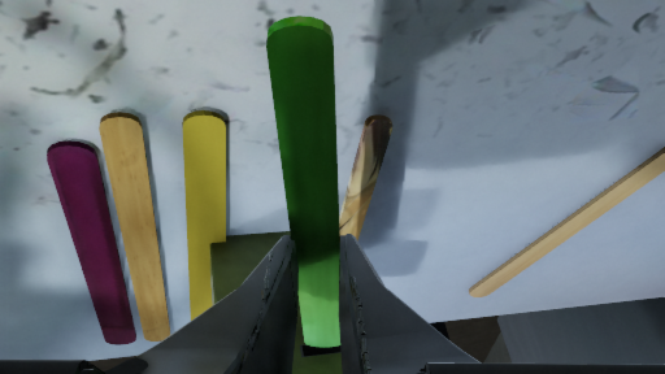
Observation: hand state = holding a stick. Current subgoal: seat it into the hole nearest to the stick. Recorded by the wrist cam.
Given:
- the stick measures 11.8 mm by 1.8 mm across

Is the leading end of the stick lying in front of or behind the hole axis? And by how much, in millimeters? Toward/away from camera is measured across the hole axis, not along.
0 mm
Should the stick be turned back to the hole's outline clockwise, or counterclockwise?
counterclockwise
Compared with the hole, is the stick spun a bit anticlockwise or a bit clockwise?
clockwise
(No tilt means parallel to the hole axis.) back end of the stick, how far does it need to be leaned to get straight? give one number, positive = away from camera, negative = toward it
+7.4°
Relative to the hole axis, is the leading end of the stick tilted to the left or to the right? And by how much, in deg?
7.0 degrees right
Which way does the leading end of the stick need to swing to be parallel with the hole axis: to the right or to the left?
Left
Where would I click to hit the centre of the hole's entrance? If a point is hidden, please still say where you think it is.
(324, 348)
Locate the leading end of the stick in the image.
(324, 344)
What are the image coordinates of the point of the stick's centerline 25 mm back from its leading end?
(322, 314)
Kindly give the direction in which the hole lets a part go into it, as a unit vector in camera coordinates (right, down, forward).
[-0.14, 0.61, 0.78]
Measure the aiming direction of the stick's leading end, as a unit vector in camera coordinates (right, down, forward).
[0.01, 0.54, 0.84]
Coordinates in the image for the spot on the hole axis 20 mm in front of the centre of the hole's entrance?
(333, 320)
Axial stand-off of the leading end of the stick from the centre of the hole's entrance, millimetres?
4 mm
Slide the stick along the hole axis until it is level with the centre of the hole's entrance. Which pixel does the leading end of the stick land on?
(322, 349)
